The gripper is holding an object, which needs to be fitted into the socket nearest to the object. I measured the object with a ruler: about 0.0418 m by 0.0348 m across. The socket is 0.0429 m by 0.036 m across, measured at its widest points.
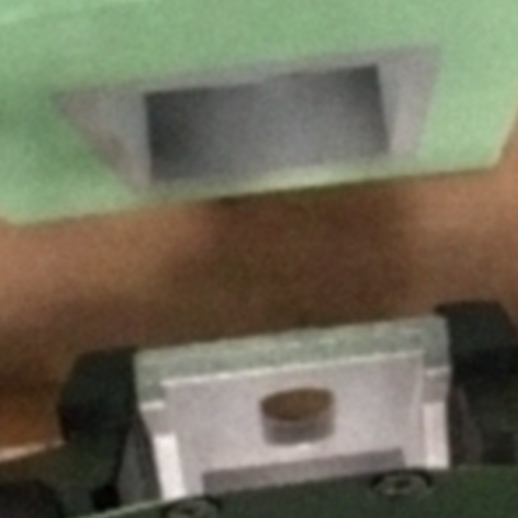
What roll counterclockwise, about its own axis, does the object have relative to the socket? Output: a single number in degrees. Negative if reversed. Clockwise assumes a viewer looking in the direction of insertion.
-2

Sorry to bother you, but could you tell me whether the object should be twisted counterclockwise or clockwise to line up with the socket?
Counterclockwise

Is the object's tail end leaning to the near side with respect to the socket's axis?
Yes

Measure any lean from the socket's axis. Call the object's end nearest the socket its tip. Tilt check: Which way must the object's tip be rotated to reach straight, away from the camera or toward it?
The tip must be rotated 15° toward the camera.

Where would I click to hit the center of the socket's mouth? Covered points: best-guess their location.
(261, 130)

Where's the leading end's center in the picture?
(293, 380)

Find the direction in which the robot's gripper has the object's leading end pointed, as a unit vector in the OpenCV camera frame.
[-0.11, -0.95, 0.30]

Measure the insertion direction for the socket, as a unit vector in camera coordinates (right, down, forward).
[-0.11, -0.99, 0.03]

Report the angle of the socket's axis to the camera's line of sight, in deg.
73

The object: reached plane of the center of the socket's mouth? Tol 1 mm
No

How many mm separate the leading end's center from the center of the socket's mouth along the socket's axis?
32.9 mm

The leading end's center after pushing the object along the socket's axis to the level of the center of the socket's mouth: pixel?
(265, 130)

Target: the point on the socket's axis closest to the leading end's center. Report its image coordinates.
(289, 381)

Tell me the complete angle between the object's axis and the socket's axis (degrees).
15
